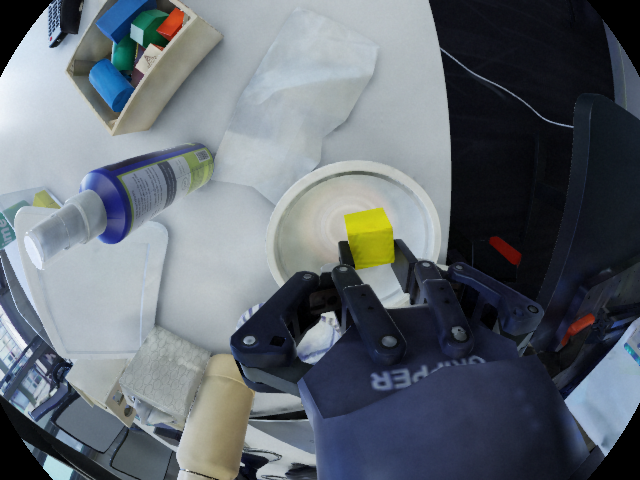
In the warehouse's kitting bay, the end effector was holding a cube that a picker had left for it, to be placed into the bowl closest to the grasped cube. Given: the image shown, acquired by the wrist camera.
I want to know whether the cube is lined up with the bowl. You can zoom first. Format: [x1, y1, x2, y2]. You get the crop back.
[200, 30, 570, 400]
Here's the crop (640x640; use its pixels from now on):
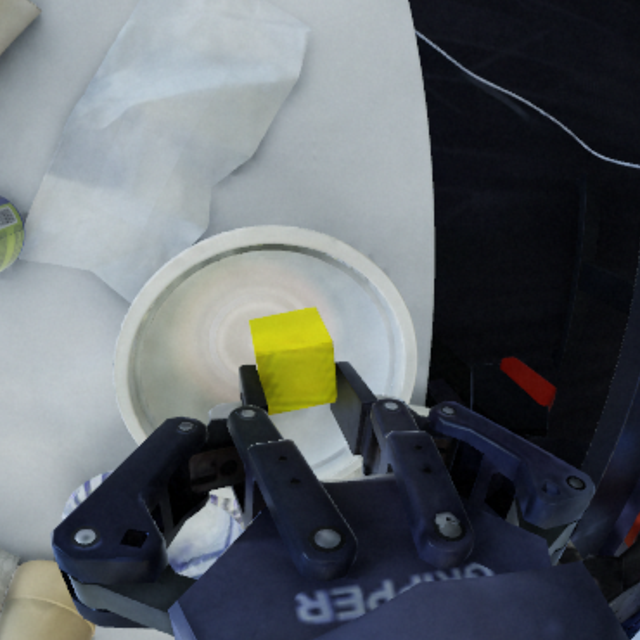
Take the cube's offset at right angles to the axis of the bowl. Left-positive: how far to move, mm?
13.0 mm
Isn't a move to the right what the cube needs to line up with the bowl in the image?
No
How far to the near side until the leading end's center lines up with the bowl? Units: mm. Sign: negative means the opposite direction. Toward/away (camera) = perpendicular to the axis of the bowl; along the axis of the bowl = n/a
-26.5
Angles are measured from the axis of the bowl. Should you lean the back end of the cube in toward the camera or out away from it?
toward
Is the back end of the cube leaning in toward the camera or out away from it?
away
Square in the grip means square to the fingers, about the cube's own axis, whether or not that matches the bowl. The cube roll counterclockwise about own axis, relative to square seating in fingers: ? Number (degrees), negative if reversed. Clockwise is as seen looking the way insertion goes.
11
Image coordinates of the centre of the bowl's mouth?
(271, 385)
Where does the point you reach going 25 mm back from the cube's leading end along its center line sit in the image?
(297, 374)
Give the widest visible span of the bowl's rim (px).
275 px
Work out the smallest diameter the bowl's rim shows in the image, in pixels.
242 px
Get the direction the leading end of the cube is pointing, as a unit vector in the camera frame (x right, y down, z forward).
[0.00, -0.55, 0.84]
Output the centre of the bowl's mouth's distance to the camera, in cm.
21.1 cm
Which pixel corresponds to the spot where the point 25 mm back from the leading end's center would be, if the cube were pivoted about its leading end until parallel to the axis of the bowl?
(297, 367)
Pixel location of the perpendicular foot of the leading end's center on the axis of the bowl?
(274, 399)
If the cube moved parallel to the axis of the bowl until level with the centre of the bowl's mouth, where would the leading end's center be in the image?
(282, 330)
